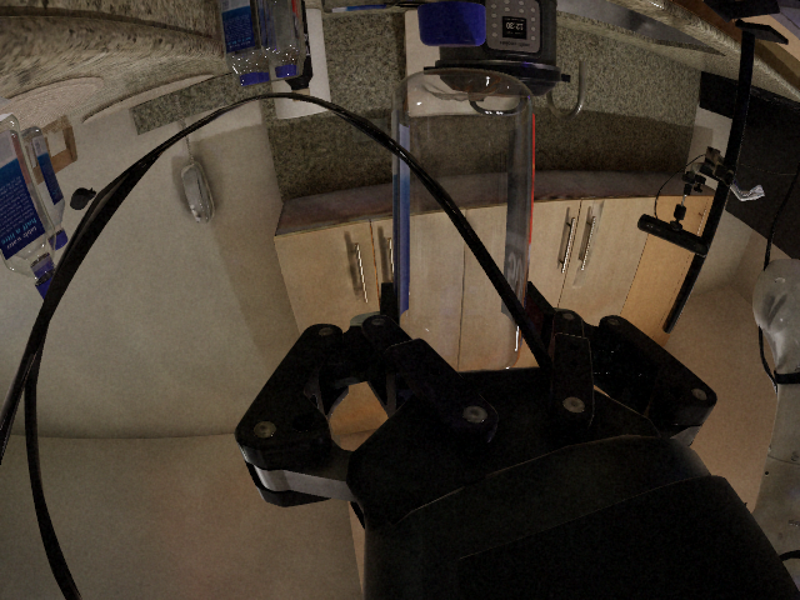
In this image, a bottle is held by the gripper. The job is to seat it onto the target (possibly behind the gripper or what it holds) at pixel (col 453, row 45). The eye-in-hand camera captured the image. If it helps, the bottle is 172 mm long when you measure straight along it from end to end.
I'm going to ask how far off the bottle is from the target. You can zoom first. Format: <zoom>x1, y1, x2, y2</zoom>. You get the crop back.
<zoom>340, 10, 570, 240</zoom>
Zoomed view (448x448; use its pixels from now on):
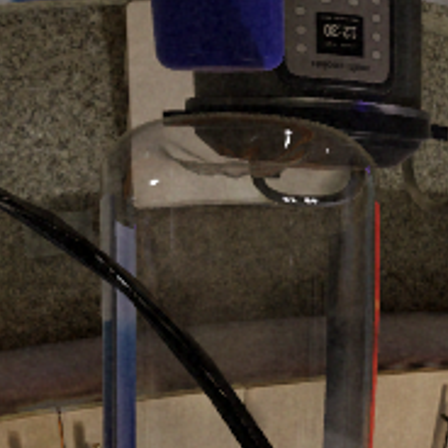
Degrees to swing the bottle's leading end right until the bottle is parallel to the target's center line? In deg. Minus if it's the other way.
0
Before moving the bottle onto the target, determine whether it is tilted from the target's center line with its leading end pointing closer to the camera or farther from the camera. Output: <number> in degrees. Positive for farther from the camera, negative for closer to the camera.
20
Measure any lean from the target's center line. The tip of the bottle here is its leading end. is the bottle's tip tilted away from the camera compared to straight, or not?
yes
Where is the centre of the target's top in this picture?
(220, 69)
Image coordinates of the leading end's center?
(235, 142)
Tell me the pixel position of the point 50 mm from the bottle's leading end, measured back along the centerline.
(237, 346)
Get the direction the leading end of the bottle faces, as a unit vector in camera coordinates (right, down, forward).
[-0.01, -0.95, -0.32]
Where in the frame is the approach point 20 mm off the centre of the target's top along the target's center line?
(223, 146)
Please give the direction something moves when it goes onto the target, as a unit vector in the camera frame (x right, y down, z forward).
[-0.06, -0.78, -0.62]
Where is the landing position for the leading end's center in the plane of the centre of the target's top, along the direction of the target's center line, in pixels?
(233, 68)
